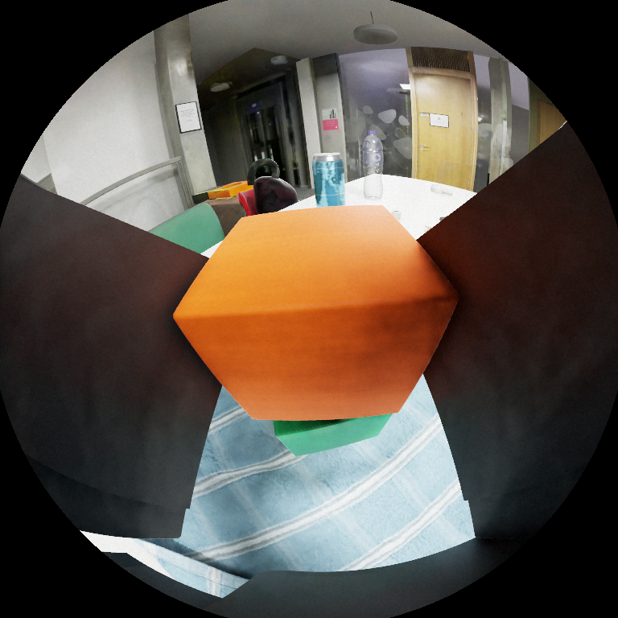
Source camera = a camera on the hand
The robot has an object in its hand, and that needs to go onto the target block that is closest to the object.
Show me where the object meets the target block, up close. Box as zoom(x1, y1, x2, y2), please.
zoom(120, 130, 500, 510)
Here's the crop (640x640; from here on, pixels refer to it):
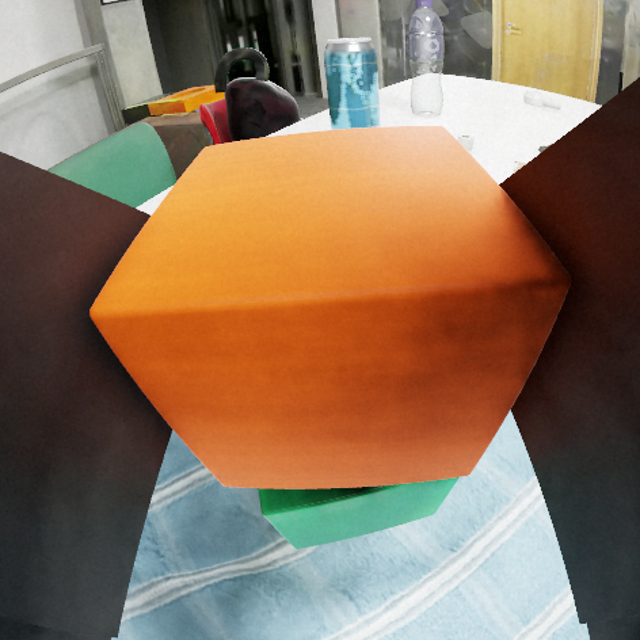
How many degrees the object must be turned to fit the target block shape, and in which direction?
12° counterclockwise
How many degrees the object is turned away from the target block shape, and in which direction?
12° clockwise
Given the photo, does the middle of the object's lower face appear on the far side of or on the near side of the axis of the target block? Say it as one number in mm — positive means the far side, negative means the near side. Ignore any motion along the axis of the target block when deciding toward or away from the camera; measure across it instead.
-2.1
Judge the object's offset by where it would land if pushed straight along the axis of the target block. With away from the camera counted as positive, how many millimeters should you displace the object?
2.1 mm
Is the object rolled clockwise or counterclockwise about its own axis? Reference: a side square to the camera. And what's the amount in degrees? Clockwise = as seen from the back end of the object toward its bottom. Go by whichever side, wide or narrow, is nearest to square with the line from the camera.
Clockwise, 3°
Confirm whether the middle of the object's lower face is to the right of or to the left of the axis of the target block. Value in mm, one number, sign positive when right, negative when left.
0.1
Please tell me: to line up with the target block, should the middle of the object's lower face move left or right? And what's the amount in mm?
Left, 0.1 mm
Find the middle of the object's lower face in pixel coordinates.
[342, 385]
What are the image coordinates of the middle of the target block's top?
[344, 403]
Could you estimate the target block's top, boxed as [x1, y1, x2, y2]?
[242, 316, 472, 516]
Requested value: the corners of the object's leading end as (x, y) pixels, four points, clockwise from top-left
[251, 316], [429, 304], [471, 476], [222, 487]
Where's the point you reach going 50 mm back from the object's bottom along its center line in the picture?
[321, 177]
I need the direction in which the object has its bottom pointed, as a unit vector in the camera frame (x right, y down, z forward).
[0.10, 0.73, 0.67]
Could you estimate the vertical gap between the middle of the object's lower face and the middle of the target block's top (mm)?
11.1 mm
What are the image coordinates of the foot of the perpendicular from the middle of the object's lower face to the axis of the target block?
[341, 378]
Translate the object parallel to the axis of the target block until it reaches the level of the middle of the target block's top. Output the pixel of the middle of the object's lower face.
[345, 410]
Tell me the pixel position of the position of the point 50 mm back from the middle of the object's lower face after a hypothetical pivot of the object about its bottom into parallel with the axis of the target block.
[320, 177]
